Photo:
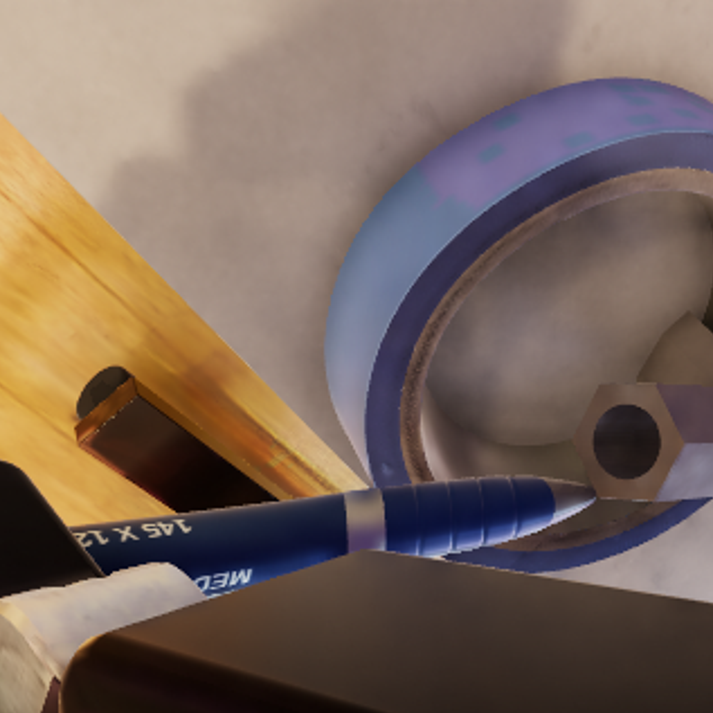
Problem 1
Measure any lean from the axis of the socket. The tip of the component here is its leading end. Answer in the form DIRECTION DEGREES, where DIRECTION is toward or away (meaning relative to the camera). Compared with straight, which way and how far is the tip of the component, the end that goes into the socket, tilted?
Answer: toward 4.1
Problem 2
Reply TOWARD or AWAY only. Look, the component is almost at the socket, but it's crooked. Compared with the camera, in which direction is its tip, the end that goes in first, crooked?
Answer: TOWARD
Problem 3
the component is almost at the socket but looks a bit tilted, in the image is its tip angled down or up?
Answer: its tip is angled up.
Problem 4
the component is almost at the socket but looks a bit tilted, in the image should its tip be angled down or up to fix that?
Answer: its tip should be angled down.
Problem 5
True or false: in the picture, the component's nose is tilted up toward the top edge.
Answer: True
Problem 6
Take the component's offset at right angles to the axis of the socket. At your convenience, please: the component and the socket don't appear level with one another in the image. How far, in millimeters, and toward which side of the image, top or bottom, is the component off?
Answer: Toward the bottom, 8.5 mm
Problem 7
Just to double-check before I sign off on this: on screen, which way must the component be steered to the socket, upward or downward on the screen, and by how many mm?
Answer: Upward, 8.5 mm
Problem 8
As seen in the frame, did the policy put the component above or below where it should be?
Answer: Below
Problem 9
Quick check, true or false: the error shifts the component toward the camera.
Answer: False
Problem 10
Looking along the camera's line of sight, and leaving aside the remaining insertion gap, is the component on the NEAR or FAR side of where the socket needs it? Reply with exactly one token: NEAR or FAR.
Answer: FAR
